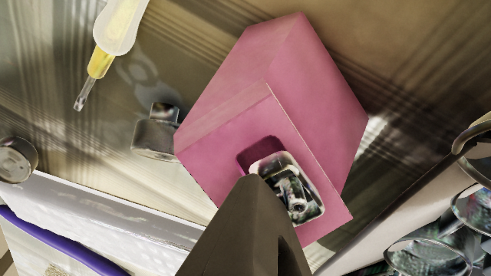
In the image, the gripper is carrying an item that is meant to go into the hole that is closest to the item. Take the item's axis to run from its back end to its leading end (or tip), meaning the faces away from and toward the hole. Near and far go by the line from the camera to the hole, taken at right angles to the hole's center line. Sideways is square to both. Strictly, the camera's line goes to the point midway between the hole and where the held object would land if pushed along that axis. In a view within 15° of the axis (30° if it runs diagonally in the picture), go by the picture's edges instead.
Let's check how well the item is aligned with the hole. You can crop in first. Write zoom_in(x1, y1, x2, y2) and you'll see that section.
zoom_in(190, 100, 350, 260)
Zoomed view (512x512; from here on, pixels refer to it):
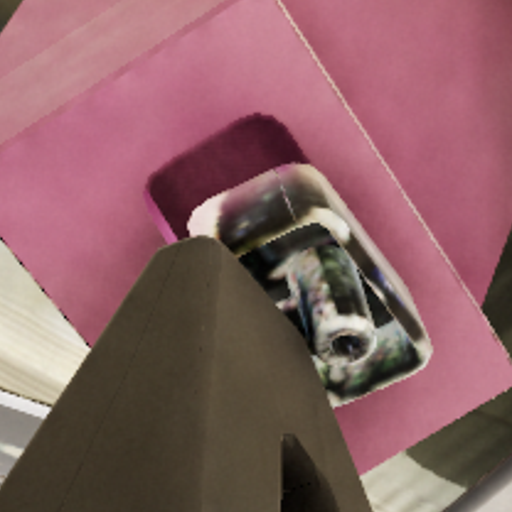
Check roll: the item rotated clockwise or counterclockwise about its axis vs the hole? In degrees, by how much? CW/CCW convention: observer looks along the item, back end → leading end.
0°
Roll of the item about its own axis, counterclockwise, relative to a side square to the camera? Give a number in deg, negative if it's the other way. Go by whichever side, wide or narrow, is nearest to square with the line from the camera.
18
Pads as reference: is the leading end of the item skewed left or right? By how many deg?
10° left
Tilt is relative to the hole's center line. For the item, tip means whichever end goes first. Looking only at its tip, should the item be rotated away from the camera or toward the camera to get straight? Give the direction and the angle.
Away from the camera, 10°
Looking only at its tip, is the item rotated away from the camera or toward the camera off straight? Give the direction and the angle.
Toward the camera, 10°
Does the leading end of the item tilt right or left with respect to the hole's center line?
right
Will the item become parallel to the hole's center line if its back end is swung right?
yes
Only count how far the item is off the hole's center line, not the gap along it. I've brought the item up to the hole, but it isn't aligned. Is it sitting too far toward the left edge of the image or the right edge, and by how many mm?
The right edge, 2.2 mm
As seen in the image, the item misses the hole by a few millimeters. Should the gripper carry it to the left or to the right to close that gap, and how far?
To the left, 2.2 mm
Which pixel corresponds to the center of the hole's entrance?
(261, 238)
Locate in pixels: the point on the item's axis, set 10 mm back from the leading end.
(322, 349)
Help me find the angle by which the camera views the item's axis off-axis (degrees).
43
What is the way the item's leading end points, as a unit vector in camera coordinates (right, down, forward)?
[-0.10, -0.60, 0.80]
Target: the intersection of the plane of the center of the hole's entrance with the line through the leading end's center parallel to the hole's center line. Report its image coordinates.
(288, 229)
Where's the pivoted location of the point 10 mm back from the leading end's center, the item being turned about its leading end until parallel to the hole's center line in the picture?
(331, 326)
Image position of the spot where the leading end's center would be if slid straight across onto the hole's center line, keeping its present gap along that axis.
(272, 264)
